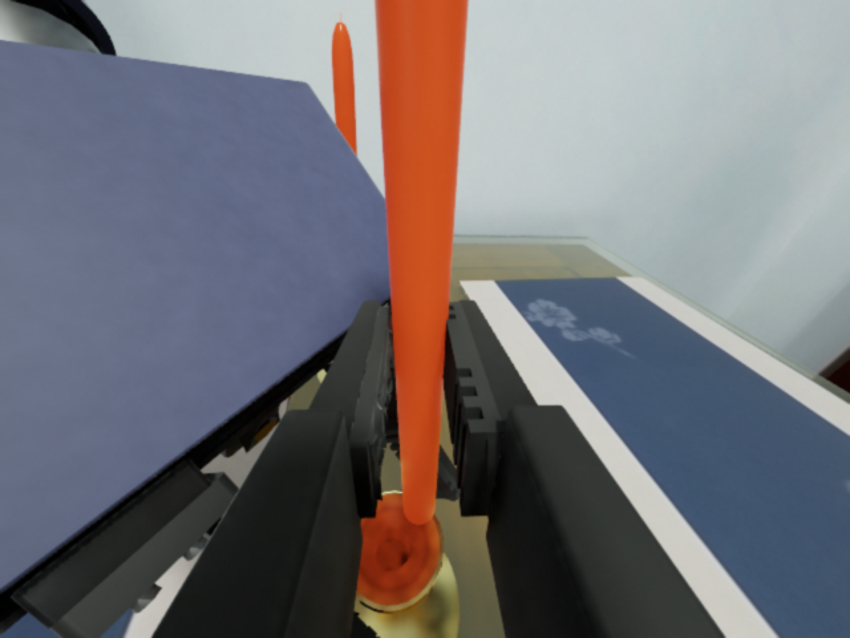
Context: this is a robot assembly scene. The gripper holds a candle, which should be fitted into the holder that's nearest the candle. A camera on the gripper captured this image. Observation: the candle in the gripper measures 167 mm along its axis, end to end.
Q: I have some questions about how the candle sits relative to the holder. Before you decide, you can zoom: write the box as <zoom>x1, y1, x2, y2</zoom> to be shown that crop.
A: <zoom>280, 360, 540, 620</zoom>
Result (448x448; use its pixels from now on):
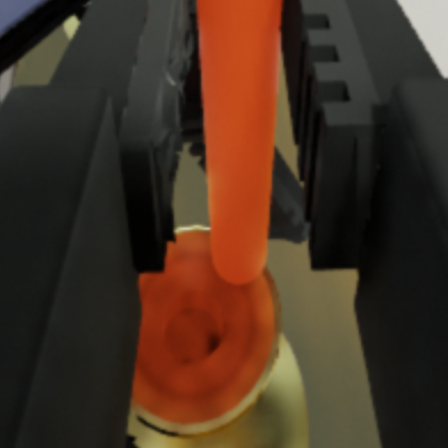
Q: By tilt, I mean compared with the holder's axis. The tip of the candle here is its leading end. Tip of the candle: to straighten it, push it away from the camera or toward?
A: Toward
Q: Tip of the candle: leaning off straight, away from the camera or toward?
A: Away
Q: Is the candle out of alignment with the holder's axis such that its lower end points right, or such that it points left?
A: right
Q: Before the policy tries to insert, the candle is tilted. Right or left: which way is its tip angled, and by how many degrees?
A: Right, 4 degrees
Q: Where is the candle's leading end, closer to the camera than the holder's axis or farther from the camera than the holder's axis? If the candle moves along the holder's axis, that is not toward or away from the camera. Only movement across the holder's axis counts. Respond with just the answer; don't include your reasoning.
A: farther
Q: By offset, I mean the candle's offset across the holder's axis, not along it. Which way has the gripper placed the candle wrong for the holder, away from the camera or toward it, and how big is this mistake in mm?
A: Away from the camera, 11.7 mm.
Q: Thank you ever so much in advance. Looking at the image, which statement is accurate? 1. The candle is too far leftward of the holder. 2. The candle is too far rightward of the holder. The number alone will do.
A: 2
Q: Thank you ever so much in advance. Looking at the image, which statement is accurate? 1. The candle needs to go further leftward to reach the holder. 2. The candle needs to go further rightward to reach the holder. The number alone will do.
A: 1
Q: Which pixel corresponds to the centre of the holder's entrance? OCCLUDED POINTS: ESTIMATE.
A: (194, 315)
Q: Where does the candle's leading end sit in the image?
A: (239, 255)
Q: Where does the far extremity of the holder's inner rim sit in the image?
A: (206, 233)
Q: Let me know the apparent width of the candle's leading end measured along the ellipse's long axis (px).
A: 59 px
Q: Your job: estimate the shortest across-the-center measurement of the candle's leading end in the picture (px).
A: 54 px
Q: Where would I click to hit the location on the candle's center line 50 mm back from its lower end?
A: (239, 116)
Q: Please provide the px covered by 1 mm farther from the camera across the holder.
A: 6.0
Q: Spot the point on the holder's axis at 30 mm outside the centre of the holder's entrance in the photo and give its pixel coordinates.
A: (199, 242)
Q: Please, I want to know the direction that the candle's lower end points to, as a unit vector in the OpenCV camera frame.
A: [-0.01, 0.80, 0.59]
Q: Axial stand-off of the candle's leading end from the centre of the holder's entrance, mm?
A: 0.5 mm
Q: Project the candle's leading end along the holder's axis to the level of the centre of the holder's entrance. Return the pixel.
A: (239, 256)
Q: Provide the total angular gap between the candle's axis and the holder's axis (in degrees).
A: 5 degrees
